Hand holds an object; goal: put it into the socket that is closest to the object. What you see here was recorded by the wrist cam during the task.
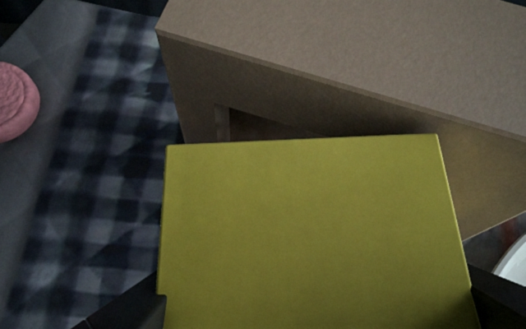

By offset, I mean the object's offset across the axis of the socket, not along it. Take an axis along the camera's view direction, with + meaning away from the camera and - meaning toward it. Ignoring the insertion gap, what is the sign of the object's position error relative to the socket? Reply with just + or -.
-

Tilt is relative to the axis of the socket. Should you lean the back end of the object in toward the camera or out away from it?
away

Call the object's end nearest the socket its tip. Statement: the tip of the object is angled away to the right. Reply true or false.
false

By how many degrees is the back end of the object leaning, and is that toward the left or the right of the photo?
19°, toward the right.

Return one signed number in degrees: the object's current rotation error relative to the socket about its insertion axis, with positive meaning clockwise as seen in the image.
-5

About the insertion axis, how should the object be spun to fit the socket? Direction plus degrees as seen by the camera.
CW 5°
